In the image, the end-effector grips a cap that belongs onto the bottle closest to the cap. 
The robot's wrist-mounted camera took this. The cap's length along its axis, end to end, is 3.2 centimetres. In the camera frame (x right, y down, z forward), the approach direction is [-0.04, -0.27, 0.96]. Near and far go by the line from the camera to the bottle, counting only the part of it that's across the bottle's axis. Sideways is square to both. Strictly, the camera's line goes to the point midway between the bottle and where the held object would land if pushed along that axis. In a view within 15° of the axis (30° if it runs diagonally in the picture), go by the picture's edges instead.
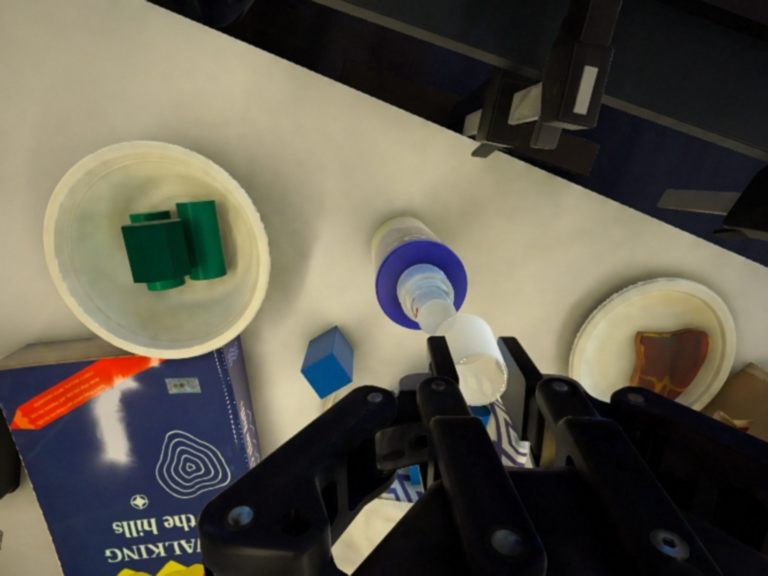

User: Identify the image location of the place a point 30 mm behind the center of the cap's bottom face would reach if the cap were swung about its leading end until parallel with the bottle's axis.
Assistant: (482, 373)
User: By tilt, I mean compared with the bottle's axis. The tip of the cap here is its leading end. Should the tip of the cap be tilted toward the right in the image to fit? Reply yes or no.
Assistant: no
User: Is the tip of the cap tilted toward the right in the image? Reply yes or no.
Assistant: yes
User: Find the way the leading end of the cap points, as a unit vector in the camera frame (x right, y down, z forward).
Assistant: [0.01, -0.33, 0.94]
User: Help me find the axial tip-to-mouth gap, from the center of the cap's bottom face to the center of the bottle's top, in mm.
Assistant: 9 mm
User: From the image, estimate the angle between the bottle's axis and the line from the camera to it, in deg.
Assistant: 21.5 degrees
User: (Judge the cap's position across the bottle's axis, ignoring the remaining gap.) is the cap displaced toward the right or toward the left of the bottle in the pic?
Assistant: toward the right
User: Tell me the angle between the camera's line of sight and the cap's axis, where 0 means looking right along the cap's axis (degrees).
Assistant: 27.8 degrees
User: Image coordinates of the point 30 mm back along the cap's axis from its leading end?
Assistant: (477, 378)
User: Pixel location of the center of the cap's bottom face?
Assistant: (463, 341)
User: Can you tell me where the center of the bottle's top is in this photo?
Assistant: (437, 318)
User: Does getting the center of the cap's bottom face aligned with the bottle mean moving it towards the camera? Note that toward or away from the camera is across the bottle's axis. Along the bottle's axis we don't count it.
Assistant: yes
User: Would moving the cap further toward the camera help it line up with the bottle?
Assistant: Yes
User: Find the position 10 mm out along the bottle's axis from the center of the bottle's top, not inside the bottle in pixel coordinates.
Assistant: (441, 326)
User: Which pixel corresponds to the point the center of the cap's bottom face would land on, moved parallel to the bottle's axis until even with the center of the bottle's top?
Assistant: (459, 333)
